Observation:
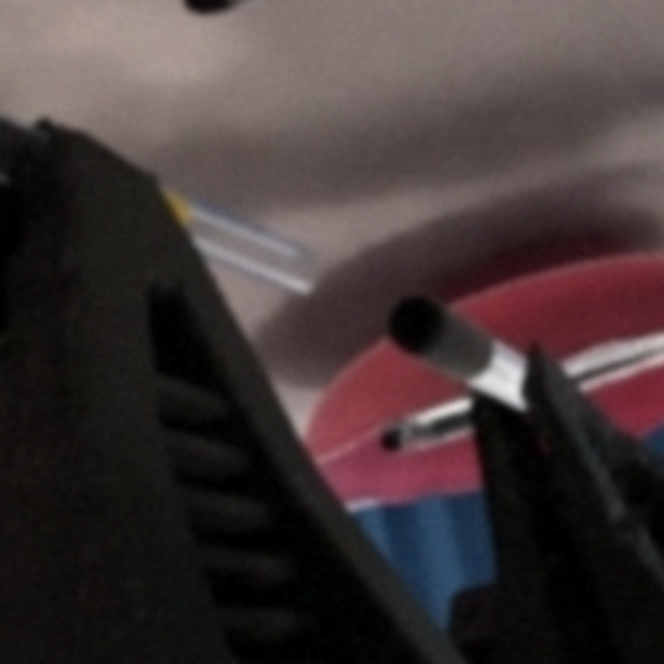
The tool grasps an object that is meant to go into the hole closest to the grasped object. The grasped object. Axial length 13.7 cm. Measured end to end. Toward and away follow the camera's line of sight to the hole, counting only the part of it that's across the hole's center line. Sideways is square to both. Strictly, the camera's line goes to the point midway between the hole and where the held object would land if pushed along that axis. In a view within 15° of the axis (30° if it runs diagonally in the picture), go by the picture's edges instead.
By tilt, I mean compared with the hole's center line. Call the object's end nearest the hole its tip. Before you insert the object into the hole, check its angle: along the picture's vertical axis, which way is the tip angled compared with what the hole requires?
Up
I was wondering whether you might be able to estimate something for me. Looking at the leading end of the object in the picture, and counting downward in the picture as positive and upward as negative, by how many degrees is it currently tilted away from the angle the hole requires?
-4°
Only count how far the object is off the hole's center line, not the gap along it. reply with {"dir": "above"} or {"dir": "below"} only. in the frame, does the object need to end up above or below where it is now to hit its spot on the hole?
{"dir": "above"}
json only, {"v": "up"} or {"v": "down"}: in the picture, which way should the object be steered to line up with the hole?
{"v": "up"}
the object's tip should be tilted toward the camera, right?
yes
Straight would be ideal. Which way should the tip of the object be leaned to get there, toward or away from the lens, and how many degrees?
Toward the lens, 3°
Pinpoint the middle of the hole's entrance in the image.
x=413, y=322
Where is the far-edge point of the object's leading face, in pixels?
x=285, y=260
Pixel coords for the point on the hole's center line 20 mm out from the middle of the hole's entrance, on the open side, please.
x=359, y=289
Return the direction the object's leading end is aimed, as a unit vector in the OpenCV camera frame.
[0.59, 0.25, 0.77]
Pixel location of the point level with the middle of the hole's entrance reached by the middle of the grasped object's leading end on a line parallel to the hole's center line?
x=407, y=333
